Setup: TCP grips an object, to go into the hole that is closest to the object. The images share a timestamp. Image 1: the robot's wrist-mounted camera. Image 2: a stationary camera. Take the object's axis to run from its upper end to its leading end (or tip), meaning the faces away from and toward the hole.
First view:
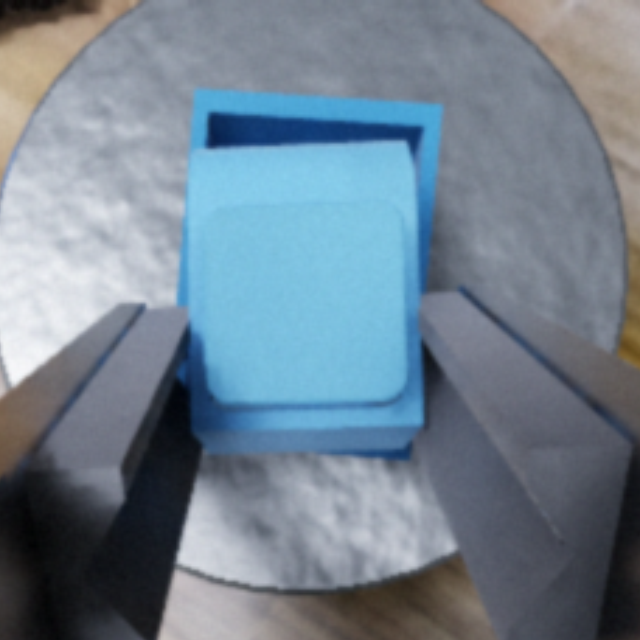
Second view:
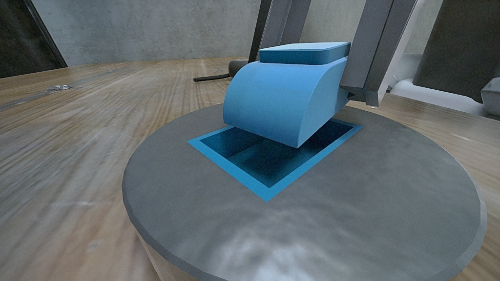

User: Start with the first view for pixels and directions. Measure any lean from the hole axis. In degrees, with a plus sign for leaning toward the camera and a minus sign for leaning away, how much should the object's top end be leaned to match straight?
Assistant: +3.5°
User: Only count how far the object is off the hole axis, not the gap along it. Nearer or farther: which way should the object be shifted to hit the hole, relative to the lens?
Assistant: Farther
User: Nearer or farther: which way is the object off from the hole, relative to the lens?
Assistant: Nearer
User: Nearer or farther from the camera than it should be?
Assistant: nearer
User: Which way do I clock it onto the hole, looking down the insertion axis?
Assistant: Clockwise
